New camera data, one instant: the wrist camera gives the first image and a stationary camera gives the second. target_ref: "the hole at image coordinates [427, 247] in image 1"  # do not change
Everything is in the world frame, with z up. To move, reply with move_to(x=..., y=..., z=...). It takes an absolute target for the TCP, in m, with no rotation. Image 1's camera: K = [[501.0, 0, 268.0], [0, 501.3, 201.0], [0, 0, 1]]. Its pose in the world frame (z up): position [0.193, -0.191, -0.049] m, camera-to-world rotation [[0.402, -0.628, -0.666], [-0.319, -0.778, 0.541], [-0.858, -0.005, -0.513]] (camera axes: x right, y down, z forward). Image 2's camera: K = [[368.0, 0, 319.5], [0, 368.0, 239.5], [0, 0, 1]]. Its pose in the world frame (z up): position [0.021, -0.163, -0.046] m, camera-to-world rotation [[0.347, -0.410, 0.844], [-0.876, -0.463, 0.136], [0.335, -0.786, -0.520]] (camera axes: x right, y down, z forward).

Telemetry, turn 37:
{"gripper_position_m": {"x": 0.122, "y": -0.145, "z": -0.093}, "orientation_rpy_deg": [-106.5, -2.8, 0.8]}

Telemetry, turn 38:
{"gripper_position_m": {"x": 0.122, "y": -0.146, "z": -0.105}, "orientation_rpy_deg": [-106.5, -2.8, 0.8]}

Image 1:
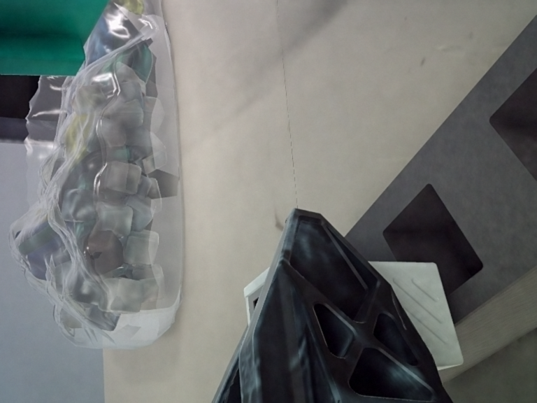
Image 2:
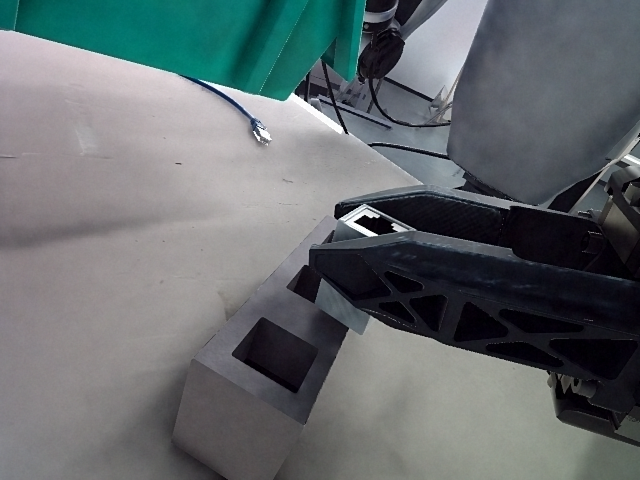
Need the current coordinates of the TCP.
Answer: {"x": 0.122, "y": -0.146, "z": -0.105}

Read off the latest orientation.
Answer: [-106.5, -2.8, 0.8]

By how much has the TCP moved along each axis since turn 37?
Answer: {"x": 0.000, "y": -0.001, "z": -0.012}

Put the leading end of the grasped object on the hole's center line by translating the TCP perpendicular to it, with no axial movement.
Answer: move_to(x=0.129, y=-0.133, z=-0.105)

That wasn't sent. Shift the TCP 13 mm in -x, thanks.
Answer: move_to(x=0.109, y=-0.146, z=-0.105)
